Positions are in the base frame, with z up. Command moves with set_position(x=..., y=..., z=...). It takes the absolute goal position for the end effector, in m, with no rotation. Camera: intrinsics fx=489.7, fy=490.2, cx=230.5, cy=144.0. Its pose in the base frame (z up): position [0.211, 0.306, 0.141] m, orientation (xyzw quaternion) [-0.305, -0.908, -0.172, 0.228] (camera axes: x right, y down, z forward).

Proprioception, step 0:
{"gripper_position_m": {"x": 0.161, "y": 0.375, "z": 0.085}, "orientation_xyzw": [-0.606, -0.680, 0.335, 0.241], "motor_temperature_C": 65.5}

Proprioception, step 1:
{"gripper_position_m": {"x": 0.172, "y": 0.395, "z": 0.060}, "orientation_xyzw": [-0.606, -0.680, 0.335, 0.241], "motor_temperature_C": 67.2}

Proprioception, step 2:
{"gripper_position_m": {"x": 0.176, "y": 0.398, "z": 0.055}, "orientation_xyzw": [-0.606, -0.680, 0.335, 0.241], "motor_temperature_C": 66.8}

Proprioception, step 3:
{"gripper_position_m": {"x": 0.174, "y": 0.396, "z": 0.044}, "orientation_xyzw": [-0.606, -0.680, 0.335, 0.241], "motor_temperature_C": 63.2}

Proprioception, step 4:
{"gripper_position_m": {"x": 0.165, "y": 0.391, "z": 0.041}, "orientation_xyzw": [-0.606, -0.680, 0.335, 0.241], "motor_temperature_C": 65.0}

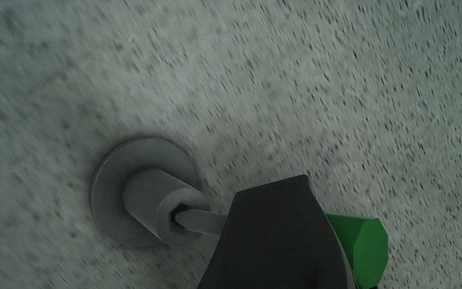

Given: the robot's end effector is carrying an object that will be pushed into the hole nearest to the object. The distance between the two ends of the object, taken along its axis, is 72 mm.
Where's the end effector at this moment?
{"x": 0.165, "y": 0.391, "z": 0.041}
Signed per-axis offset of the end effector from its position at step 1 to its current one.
{"x": -0.007, "y": -0.004, "z": -0.019}
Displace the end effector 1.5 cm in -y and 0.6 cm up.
set_position(x=0.165, y=0.376, z=0.047)
